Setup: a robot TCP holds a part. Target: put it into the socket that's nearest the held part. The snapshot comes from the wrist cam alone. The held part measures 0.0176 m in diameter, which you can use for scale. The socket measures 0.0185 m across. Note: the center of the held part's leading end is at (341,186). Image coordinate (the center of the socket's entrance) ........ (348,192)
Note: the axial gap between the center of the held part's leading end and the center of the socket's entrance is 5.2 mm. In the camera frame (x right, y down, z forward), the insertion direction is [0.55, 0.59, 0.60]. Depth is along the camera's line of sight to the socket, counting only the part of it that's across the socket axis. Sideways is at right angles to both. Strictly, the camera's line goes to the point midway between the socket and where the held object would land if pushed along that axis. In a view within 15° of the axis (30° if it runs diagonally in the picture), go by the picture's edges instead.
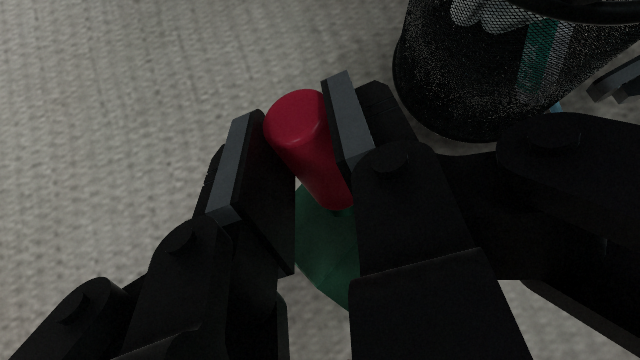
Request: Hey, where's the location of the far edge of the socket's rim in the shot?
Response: (336,179)
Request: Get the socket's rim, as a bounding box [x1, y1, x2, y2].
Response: [324, 169, 374, 217]
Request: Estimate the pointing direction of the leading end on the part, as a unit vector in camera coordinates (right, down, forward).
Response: [0.38, 0.51, 0.78]
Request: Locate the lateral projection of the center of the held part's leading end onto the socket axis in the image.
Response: (340,183)
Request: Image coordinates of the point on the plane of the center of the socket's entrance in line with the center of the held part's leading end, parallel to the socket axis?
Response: (349,196)
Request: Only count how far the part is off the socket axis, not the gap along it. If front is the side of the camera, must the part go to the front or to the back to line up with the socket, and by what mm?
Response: To the back, 1.6 mm.
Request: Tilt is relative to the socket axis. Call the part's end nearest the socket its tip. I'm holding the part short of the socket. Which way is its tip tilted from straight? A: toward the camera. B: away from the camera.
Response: B
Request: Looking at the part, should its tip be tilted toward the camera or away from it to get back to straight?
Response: toward
